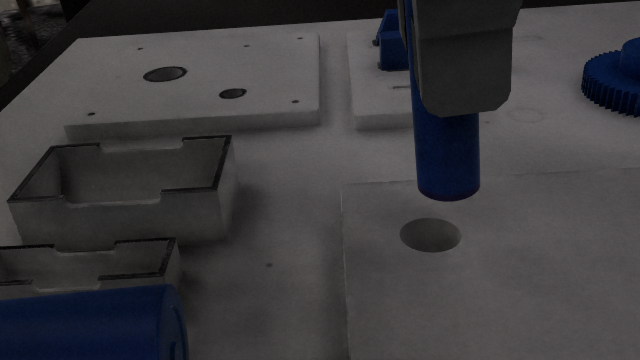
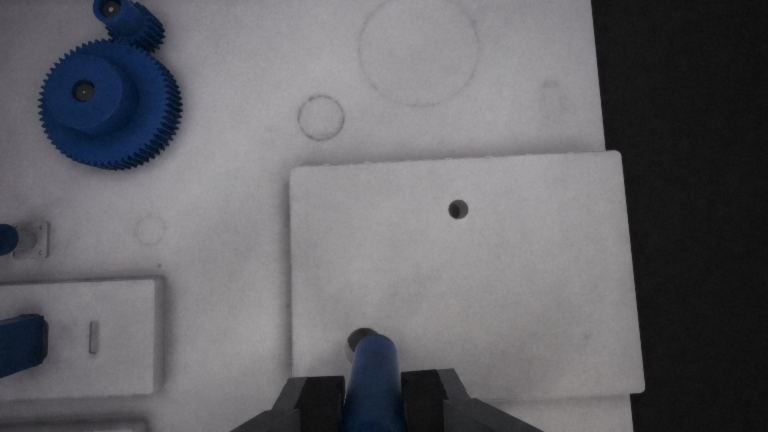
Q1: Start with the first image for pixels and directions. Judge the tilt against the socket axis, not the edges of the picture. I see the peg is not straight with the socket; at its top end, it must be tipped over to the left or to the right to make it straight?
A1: It must be tipped to the right.
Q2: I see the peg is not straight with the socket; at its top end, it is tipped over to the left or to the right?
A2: It is tipped to the left.
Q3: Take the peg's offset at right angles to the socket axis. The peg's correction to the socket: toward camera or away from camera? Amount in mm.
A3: Away from camera, 5.0 mm.
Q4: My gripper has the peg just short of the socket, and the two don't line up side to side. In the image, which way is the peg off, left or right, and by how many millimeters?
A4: Right, 4.5 mm
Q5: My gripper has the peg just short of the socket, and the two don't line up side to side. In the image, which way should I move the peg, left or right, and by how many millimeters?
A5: Left, 4.5 mm
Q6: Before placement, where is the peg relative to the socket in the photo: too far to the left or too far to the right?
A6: It's too far to the right.
